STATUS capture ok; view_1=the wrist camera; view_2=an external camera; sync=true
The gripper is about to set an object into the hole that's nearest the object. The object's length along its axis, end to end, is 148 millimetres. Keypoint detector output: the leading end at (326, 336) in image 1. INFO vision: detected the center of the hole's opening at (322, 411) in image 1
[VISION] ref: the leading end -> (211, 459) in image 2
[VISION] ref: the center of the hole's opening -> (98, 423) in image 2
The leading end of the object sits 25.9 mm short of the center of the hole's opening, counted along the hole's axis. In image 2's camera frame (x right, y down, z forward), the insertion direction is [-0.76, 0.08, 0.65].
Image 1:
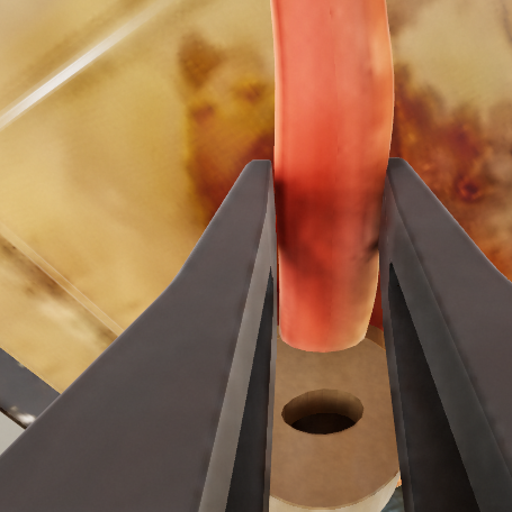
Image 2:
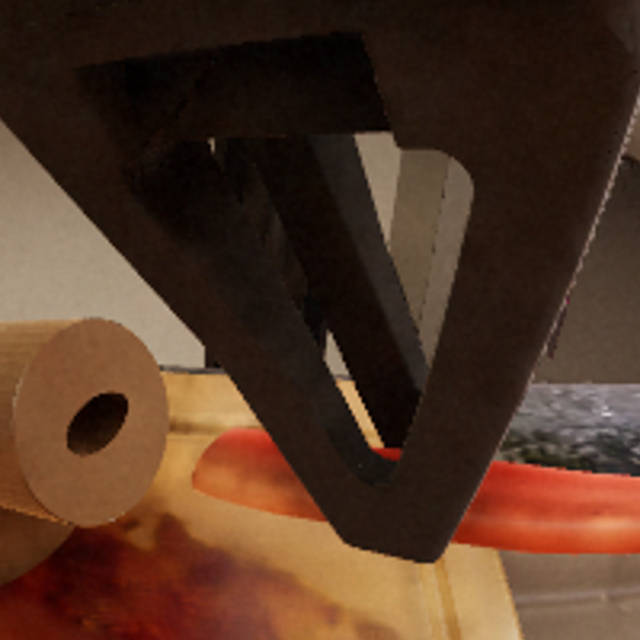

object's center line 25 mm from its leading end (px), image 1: (328, 256)
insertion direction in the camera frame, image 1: [-0.05, 0.54, 0.84]
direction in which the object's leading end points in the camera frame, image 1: [-0.05, 0.60, 0.79]
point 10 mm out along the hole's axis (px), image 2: (136, 426)
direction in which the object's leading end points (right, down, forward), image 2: [-0.77, 0.01, 0.63]
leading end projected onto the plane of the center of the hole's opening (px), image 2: (106, 447)
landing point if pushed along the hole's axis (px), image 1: (324, 388)
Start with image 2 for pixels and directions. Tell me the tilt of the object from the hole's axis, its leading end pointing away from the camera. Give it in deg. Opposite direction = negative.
-2.3
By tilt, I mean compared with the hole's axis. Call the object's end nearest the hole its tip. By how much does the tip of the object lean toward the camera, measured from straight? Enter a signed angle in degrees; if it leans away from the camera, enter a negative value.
2.3°
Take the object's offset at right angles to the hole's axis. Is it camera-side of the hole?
No.
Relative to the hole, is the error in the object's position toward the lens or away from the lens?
Away from the lens
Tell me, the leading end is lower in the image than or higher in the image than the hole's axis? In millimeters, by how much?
4.4 mm lower
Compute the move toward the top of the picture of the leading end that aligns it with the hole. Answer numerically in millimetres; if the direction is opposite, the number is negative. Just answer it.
4.4
